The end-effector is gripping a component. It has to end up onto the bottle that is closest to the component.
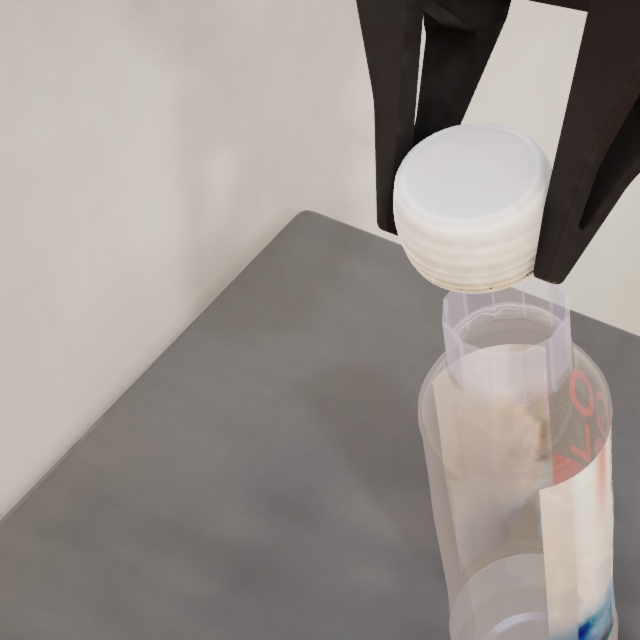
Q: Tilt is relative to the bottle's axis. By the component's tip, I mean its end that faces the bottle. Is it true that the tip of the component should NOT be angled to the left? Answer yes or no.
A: no
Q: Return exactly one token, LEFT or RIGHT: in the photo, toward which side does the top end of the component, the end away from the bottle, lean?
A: LEFT
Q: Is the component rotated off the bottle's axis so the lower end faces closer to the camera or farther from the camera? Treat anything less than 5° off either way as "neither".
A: neither
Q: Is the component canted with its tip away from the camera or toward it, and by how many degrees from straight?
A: Tip away from the camera, 2°
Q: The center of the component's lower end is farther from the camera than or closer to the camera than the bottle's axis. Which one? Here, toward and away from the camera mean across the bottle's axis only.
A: Closer
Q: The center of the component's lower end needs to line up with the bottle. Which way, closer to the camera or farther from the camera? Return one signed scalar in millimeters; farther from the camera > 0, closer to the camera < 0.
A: +4.3
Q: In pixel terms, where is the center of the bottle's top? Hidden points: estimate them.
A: (505, 308)
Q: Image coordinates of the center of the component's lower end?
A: (481, 239)
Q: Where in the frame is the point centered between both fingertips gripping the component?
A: (467, 256)
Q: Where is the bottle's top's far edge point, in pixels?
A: (501, 263)
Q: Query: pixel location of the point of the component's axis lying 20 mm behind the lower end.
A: (472, 184)
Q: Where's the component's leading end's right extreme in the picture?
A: (554, 230)
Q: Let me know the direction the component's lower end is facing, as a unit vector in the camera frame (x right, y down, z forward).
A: [0.18, 0.65, 0.74]
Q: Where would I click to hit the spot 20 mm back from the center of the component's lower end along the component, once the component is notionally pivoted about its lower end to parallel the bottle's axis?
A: (475, 182)
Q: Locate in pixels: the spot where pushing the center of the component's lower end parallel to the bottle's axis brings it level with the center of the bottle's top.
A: (489, 321)
